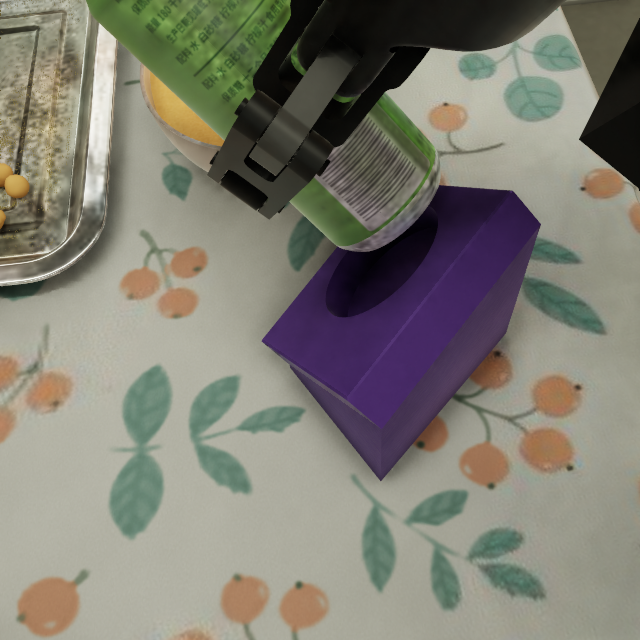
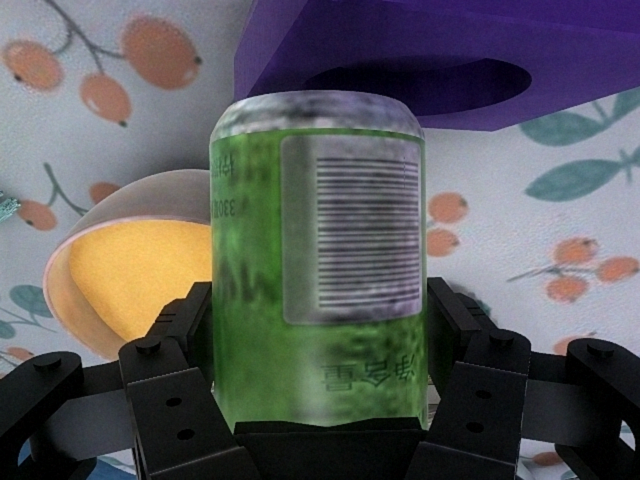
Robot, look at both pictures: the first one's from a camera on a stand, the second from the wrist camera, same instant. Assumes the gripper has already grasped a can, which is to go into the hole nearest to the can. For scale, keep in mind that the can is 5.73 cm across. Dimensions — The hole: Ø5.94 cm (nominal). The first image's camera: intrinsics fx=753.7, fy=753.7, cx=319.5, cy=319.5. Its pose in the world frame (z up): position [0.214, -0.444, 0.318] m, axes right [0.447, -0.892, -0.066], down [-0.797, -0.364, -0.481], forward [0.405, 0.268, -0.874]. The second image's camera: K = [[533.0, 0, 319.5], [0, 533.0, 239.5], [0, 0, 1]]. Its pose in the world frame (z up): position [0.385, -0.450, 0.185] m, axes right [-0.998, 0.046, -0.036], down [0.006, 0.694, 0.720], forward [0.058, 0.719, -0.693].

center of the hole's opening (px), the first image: (379, 259)
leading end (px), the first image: (395, 207)
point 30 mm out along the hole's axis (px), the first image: (330, 211)
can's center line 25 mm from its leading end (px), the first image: (355, 167)
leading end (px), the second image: (317, 112)
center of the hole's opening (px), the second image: (411, 92)
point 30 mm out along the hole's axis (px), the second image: (411, 205)
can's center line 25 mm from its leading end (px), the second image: (318, 205)
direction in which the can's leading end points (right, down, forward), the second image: [-0.01, -1.00, -0.02]
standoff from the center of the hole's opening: 0.005 m
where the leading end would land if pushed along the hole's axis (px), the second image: (316, 95)
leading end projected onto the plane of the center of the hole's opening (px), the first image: (401, 214)
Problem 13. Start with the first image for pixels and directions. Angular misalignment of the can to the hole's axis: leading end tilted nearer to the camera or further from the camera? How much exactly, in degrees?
0°
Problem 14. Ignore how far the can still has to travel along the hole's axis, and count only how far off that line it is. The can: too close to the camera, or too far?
Too far
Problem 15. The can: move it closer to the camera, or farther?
Closer
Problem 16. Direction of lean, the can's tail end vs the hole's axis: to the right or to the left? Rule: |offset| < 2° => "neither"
neither
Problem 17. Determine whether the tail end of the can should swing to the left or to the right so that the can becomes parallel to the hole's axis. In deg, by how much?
1° right
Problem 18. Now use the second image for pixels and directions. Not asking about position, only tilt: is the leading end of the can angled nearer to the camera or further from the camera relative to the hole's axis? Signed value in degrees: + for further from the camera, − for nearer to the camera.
-1
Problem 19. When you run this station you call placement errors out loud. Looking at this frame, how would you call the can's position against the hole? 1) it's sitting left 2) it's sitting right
1
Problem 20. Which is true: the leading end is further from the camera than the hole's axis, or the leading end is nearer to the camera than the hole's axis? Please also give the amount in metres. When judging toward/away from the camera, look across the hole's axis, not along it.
0.001 m further
